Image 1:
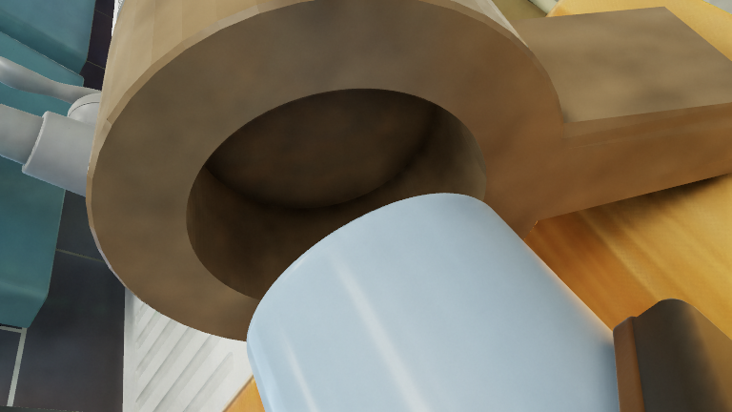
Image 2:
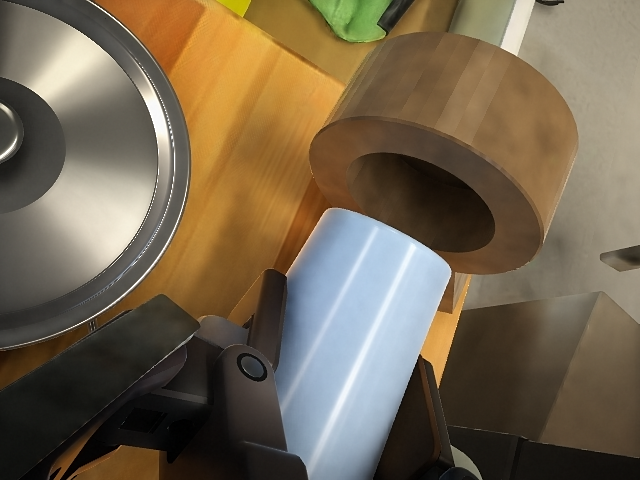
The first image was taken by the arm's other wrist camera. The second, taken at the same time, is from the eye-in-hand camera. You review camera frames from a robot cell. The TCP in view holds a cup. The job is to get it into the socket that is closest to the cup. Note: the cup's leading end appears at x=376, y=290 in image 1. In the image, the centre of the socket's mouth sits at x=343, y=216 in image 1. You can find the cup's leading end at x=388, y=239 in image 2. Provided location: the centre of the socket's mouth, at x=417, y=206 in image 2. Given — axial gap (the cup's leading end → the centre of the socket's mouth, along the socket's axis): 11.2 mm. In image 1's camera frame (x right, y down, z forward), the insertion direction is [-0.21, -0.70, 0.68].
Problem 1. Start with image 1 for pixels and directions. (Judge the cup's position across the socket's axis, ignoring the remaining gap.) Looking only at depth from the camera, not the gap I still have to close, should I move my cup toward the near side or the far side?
Toward the near side.

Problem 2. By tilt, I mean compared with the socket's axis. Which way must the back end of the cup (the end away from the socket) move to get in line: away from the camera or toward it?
Toward it

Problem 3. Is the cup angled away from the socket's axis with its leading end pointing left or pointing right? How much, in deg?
14° left

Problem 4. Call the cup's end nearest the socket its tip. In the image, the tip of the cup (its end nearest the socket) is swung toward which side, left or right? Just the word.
left

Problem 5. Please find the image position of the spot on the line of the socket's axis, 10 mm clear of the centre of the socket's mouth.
x=357, y=269

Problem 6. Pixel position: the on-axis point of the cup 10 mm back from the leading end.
x=413, y=351

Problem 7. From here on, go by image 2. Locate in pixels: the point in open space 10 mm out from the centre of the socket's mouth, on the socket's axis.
x=402, y=235

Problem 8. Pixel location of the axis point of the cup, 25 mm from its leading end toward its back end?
x=347, y=321

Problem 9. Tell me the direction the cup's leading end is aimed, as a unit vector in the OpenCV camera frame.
[0.46, -0.88, 0.12]

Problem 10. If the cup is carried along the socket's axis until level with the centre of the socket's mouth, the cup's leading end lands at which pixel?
x=405, y=207

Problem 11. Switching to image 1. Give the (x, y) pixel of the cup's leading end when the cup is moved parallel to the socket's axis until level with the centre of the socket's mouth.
x=359, y=230

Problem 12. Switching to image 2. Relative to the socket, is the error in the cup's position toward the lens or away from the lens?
Away from the lens
